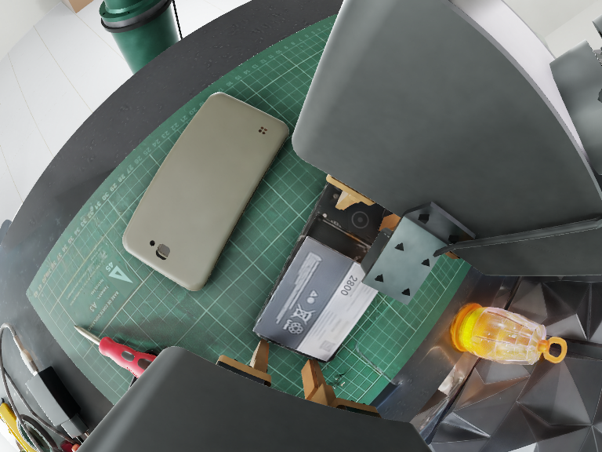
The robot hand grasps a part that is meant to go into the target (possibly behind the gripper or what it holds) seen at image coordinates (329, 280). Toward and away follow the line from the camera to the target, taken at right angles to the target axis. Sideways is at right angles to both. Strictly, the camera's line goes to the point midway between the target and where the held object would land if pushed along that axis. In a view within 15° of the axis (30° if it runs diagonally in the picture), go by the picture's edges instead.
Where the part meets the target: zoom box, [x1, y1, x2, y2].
[170, 150, 470, 450]
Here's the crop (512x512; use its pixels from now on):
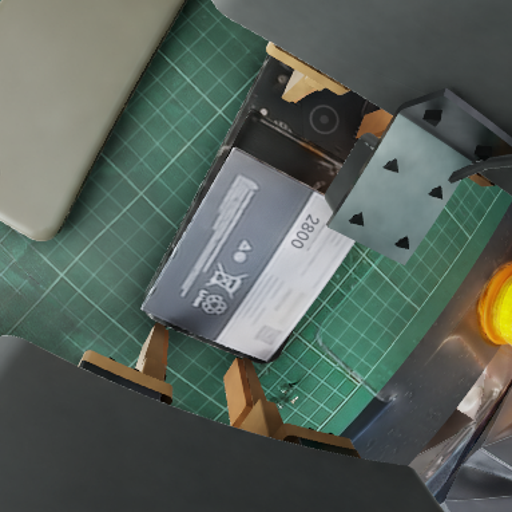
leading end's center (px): (252, 265)
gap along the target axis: 18.1 mm
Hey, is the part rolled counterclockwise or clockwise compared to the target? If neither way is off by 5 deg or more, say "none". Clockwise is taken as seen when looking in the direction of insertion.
none
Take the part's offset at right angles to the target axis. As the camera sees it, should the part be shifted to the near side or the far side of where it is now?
the far side
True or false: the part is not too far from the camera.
True
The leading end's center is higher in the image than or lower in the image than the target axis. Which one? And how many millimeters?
lower, 19.1 mm
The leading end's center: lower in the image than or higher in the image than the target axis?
lower
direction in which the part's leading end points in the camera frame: [0.00, -0.18, 0.98]
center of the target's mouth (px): (271, 223)
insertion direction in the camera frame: [-0.19, 0.11, 0.98]
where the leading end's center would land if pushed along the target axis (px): (241, 257)
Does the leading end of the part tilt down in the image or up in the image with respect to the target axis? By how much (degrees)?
up, 20 deg
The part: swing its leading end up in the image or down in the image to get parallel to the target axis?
down
